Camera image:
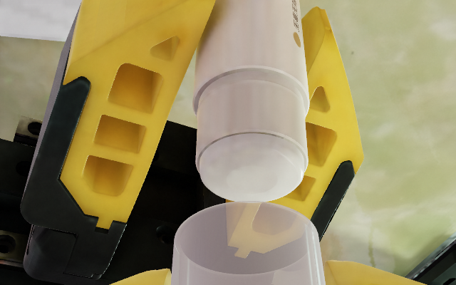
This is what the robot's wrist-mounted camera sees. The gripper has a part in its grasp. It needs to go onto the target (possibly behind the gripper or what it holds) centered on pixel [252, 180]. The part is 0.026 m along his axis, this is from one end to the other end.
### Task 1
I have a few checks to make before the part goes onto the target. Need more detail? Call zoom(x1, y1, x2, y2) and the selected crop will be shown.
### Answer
zoom(90, 25, 350, 285)
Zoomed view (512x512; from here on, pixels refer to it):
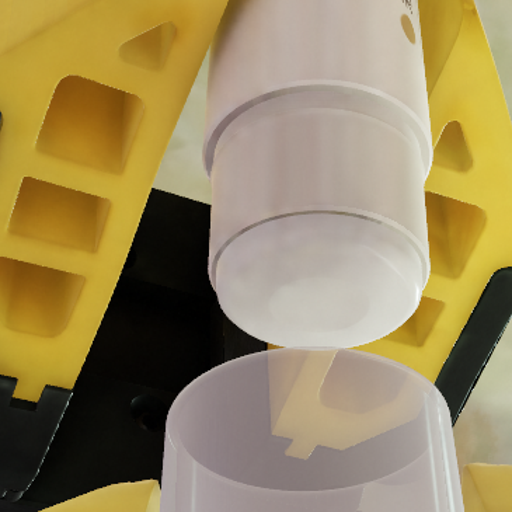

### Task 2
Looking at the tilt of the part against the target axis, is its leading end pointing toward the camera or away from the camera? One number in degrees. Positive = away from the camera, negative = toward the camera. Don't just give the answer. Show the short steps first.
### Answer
If it were straight, the part would be seen about 63° from end-on
It's seen about 59° from end-on
Its rear end leans 63 - 59 = 4° toward the camera, so its leading end points away from the camera
Answer: 4

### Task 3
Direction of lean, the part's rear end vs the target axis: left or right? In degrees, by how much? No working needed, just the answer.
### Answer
0°

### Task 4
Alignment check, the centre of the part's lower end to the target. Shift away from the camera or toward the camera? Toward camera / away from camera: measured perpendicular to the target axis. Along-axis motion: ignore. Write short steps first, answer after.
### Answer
Leading end at (307, 426), target at (321, 306)
Gap along the axis ≈ 14.1 mm
Pushed straight on, it lands at (304, 295)
Its miss has a component of 10.9 px toward the camera
Scale that way ≈ 5.6 px/mm
Offset = 10.9 / 5.6 = 1.9 mm
Answer: away

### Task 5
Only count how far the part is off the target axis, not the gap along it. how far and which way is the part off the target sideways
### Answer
1.6 mm left

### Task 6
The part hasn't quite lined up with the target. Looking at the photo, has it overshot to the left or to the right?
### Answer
It has overshot to the left.
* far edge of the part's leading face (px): (311, 494)
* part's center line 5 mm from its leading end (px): (309, 476)
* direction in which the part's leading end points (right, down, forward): [-0.01, -0.75, 0.66]
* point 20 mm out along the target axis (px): (328, 496)
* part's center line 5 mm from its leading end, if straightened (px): (309, 478)
